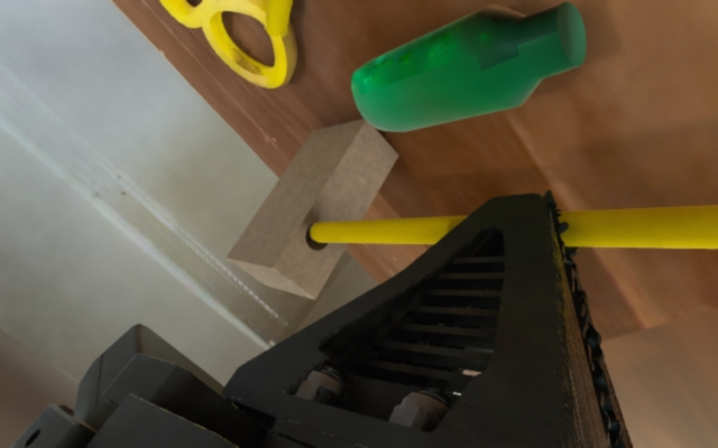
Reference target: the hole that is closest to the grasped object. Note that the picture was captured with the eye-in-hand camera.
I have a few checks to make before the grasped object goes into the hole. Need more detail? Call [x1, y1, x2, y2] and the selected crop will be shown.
[260, 160, 380, 280]
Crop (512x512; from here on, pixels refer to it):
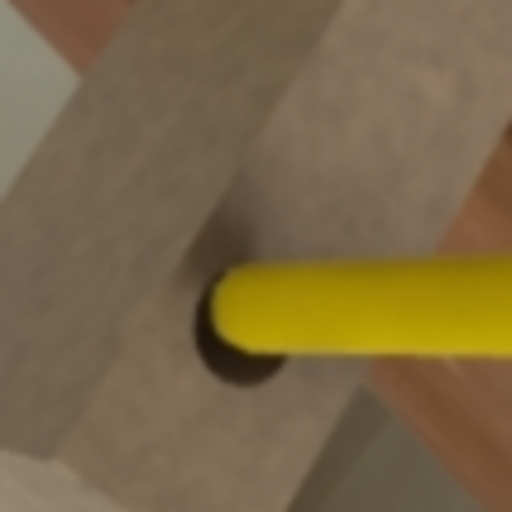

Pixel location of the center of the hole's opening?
(245, 326)

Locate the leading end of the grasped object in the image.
(236, 307)

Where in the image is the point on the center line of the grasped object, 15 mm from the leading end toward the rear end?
(340, 307)

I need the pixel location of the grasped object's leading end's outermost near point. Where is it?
(203, 304)

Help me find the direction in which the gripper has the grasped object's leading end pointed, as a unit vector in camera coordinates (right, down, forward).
[-0.66, 0.01, 0.75]

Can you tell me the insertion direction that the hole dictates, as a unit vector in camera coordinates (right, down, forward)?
[-0.62, -0.03, 0.78]

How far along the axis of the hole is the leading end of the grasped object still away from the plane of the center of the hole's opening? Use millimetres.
1.4 mm

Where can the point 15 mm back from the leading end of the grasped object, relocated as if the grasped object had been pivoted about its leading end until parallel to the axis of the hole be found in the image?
(333, 315)

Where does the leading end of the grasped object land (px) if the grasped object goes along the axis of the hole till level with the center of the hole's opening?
(227, 306)

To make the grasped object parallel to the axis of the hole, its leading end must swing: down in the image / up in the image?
up

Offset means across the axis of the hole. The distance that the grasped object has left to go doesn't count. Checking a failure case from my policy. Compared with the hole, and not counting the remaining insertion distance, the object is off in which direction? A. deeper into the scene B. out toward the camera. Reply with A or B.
B

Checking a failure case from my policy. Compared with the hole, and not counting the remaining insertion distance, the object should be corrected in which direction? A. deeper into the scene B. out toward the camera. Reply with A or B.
A

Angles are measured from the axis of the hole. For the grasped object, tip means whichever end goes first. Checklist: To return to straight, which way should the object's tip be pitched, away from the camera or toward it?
The tip should be pitched 2.6° away from the camera.
